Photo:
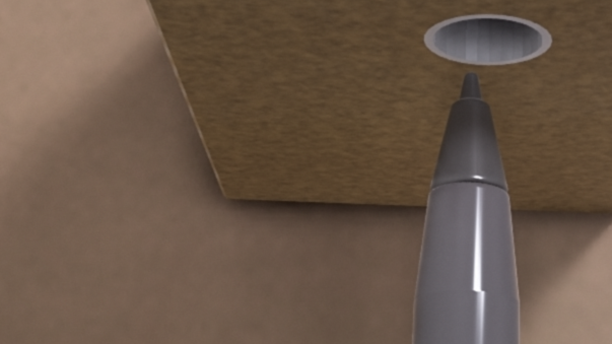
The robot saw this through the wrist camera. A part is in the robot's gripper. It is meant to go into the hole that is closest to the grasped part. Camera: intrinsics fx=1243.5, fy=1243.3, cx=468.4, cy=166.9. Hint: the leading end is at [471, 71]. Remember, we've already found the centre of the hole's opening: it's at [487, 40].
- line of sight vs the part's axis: 66°
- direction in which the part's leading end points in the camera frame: [0.02, -0.94, 0.34]
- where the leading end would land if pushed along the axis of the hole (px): [471, 40]
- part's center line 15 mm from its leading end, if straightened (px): [468, 228]
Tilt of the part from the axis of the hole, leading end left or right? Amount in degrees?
0°
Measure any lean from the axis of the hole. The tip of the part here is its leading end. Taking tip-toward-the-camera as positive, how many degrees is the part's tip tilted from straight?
-3 degrees
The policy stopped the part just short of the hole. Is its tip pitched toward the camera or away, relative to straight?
Its tip is pitched away from the camera.
